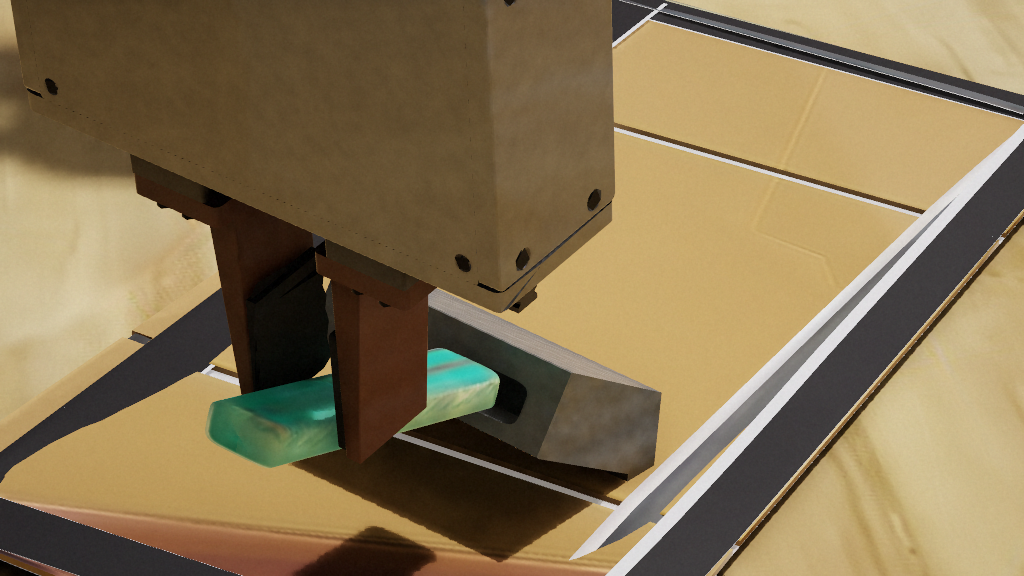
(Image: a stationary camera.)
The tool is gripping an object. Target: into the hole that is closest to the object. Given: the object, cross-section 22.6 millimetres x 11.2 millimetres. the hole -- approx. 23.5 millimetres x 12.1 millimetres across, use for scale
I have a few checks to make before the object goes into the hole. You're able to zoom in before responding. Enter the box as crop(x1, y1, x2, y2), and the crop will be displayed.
crop(240, 190, 550, 500)
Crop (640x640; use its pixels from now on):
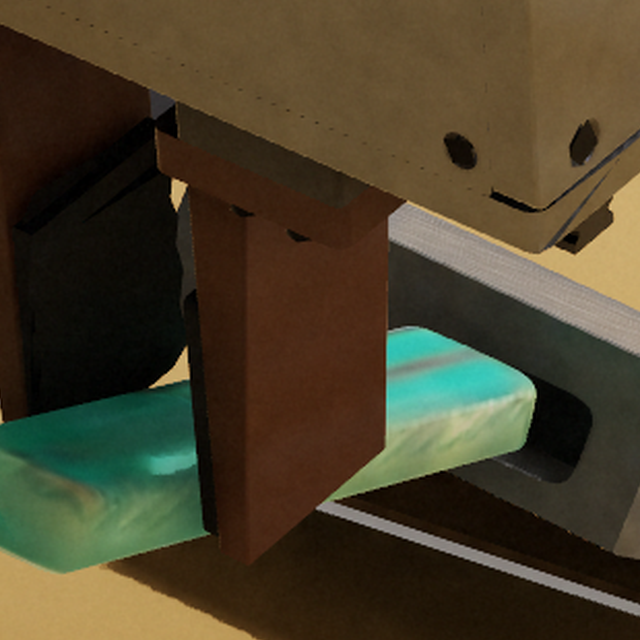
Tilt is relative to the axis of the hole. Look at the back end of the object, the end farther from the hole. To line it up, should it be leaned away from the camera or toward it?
Toward it
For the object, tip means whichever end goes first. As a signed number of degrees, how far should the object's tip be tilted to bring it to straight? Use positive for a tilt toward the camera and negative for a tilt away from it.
-3°
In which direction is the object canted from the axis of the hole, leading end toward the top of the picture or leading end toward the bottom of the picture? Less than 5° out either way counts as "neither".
up
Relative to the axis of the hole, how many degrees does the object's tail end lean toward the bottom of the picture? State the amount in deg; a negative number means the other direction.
+15
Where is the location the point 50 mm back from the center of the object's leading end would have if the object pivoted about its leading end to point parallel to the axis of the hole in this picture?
(267, 344)
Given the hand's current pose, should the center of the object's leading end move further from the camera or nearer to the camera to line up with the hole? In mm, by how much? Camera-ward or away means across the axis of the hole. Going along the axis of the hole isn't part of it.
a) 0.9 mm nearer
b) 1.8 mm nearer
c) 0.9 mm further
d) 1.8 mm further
b
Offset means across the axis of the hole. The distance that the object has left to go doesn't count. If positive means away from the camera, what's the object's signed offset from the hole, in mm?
+1.8 mm
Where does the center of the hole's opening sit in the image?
(510, 416)
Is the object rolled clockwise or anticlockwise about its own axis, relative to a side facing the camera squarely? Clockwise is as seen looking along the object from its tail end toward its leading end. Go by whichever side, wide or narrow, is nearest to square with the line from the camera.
clockwise
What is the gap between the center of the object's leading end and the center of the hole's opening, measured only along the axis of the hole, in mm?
9.2 mm
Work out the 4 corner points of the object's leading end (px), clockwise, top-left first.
(412, 317), (545, 379), (525, 455), (393, 393)
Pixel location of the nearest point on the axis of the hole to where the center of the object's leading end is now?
(476, 409)
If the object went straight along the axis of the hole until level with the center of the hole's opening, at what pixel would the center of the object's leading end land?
(503, 393)
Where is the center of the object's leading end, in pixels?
(468, 386)
